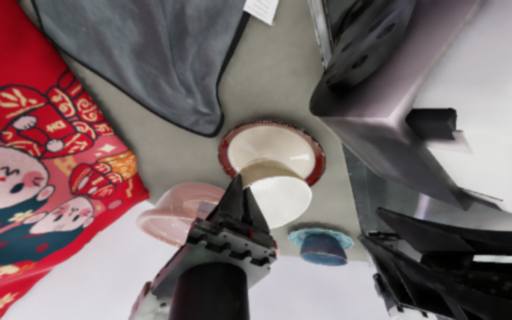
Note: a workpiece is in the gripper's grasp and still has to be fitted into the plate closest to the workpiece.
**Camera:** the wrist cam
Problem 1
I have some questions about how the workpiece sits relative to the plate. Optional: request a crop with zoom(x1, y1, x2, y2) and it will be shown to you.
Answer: zoom(100, 0, 360, 260)
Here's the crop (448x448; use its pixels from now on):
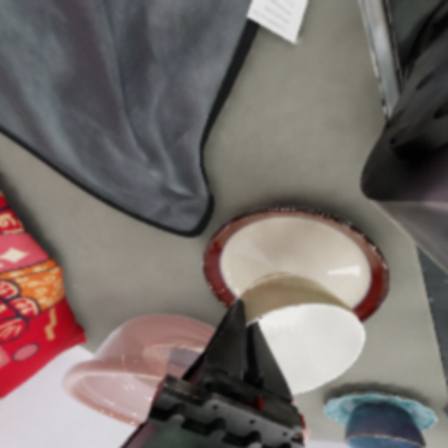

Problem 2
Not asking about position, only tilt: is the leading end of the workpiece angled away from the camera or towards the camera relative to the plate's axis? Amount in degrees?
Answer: away, 10°

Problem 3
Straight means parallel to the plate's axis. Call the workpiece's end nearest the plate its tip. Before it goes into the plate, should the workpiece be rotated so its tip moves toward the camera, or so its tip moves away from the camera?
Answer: It should be rotated so its tip moves toward the camera.

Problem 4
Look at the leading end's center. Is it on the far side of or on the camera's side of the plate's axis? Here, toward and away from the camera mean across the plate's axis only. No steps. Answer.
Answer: camera's side

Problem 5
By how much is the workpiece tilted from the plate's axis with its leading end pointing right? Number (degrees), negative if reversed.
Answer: -20

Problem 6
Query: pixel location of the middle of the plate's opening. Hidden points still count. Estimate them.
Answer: (291, 287)

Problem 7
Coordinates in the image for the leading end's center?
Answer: (276, 300)

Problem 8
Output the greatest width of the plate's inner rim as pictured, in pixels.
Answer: 181 px

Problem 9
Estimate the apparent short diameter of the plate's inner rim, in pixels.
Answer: 120 px

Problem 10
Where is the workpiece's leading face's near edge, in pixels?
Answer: (279, 271)

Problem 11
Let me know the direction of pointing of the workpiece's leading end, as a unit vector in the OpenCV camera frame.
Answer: [-0.18, -0.63, 0.76]

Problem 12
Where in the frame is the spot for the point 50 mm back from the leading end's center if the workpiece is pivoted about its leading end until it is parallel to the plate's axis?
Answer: (267, 346)

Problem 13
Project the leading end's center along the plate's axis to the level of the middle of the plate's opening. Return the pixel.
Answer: (282, 272)
